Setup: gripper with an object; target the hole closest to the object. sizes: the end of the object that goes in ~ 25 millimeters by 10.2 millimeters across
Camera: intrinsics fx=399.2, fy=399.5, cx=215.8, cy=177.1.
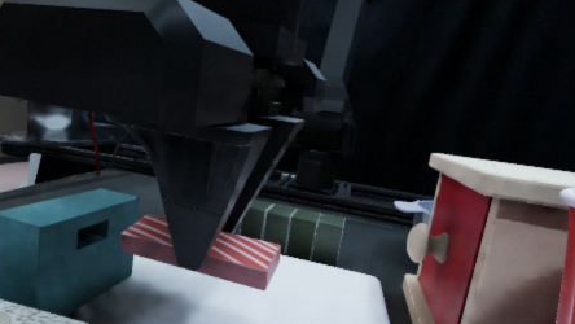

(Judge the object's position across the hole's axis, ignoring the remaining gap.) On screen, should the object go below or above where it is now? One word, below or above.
below

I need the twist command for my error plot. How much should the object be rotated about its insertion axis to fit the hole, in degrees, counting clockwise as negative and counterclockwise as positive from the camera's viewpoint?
-13°

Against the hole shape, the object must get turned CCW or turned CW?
CW

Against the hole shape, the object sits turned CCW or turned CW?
CCW

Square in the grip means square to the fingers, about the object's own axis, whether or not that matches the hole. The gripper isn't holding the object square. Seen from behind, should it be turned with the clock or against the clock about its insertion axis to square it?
It should be turned with the clock.

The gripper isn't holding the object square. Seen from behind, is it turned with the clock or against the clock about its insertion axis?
It's turned against the clock.

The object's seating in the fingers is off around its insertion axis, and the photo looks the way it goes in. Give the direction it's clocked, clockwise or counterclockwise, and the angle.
counterclockwise, 9°
